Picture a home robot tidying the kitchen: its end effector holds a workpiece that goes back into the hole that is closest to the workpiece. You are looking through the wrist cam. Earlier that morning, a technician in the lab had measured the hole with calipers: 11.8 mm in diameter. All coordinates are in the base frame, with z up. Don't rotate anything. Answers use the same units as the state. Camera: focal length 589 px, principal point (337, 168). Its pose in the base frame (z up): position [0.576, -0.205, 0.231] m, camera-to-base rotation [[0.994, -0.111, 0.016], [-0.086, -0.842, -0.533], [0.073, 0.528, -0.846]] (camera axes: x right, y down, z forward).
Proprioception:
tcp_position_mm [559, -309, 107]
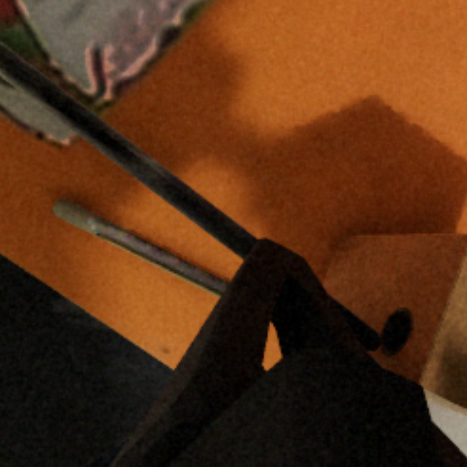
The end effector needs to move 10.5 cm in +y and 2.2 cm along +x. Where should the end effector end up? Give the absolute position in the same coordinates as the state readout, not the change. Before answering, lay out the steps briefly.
Now at [559, -309, 107]
Move by [22, 105, 0]
x: 559 + 22 = 581
y: -309 + 105 = -204
z: 107 + 0 = 107
Answer: [581, -204, 107]
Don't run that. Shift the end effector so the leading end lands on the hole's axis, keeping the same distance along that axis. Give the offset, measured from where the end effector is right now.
[4, 4, -2]
